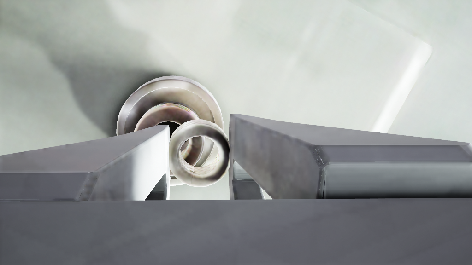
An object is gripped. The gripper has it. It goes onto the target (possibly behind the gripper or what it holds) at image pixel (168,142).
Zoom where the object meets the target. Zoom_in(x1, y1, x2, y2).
zoom_in(90, 15, 340, 265)
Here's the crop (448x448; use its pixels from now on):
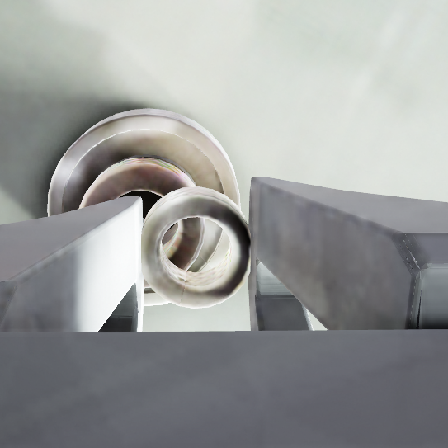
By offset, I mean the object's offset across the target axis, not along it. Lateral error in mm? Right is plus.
8.0 mm
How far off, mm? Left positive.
-8.0 mm
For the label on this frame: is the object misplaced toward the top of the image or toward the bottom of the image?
Bottom
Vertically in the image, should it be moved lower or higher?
Higher
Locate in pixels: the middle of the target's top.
(141, 227)
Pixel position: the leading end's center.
(195, 239)
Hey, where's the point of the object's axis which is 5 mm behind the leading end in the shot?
(195, 247)
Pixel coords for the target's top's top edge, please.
(139, 163)
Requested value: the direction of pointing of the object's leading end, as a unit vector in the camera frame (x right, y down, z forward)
[-0.08, -0.19, 0.98]
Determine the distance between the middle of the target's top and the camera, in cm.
13.2 cm
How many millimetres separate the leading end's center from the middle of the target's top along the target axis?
Can't tell exactly when looking along the axis: about 0 to 8 mm. A look from the side would help.
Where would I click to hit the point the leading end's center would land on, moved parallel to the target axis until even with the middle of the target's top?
(195, 236)
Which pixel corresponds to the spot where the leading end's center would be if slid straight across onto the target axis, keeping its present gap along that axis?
(140, 230)
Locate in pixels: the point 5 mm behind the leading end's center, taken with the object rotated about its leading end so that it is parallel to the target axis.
(195, 247)
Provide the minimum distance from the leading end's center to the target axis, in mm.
8.2
